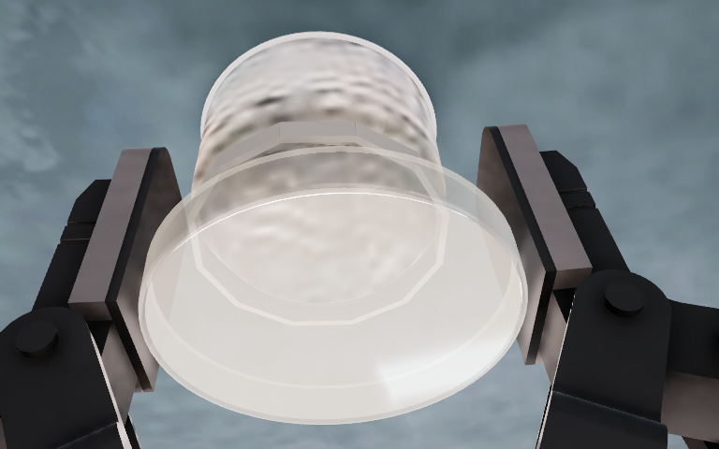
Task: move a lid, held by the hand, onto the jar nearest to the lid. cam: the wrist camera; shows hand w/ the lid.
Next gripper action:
Swing the lid's back end 4 degrees towards the camera, pivoting on its leading end. Move the lid 2.5 mm left and 13.6 mm away from the camera. Then slide it straight on.
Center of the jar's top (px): x=320, y=241
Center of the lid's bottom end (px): x=334, y=289
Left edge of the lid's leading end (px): x=148, y=295
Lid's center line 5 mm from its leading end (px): x=335, y=314
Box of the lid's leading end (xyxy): [145, 146, 517, 388]
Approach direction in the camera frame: [-0.04, -0.66, 0.75]
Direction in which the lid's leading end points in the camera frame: [-0.06, -0.71, 0.70]
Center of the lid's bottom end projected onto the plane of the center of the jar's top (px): x=332, y=188
